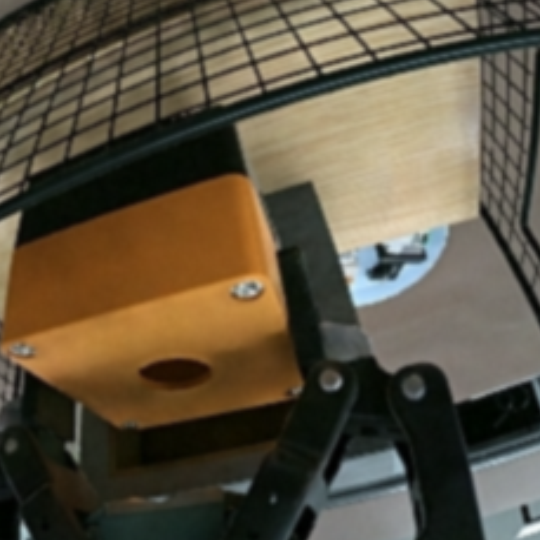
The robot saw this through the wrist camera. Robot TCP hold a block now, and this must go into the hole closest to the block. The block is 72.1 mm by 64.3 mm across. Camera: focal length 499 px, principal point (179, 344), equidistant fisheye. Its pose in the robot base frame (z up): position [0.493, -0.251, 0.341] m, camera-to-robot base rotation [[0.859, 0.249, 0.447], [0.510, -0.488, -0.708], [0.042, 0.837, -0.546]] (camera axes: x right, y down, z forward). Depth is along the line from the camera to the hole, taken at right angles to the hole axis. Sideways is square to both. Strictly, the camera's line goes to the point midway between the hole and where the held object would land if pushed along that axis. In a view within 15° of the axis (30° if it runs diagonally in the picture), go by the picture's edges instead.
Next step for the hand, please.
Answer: Swing the block's rear end 5 degrees to the far side, pivoting on its leading end. Shift the block 8 mm left and 7 mm to the near side. Then push it straight in.
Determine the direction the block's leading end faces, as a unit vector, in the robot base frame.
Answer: [0.79, -0.61, -0.08]
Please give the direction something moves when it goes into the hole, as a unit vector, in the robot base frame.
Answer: [0.81, -0.59, 0.00]
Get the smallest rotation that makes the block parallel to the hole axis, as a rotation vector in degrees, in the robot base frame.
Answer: [-3, -4, 2]
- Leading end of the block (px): (206, 336)
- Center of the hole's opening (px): (204, 368)
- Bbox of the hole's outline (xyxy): [115, 272, 318, 470]
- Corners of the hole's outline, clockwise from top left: (117, 321), (285, 272), (318, 429), (115, 470)
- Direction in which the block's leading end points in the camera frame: [0.36, 0.43, 0.83]
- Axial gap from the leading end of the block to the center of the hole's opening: 5 mm
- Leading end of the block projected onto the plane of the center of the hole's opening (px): (211, 343)
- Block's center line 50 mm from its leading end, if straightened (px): (150, 255)
